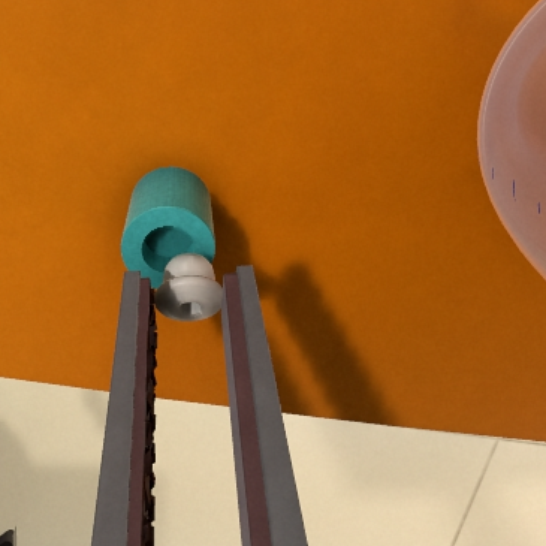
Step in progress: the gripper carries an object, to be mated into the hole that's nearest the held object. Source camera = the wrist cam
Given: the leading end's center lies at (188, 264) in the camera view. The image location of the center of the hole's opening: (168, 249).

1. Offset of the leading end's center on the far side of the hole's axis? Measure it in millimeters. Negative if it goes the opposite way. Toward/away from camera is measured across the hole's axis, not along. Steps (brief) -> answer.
Leading end at (188, 264), hole at (168, 249)
Gap along the axis ≈ 2.4 mm
Pushed straight in, it lands at (188, 258)
Its miss has a component of 8.5 px away from the camera
Scale that way ≈ 3.33 px/mm
Offset = 8.5 / 3.33 = 2.6 mm
=> 2.6

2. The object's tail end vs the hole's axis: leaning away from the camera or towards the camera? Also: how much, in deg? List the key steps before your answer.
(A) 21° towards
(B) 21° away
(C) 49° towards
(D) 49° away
If it were straight, the object would be seen about 36° from end-on
It's seen about 57° from end-on
Its tail end leans 57 - 36 = 21° away from the camera, so its leading end points towards the camera
=> B

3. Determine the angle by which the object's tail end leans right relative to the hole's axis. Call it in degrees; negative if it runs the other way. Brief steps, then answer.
Leading end at (188, 264)
10 mm back along its center line: (189, 302)
If it were straight, that would be at (188, 291)
The difference has a component of 1.3 px right
At about 4.16 px/mm, that's 1.3 / 4.16 = 0.3 mm
Its tail end leans asin(0.3 / 10) = 2° that way, so its leading end points left
=> 2

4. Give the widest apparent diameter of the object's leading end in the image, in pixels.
46

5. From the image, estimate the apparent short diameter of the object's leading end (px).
27

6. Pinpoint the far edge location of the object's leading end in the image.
(187, 277)

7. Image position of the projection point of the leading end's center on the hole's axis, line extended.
(167, 255)
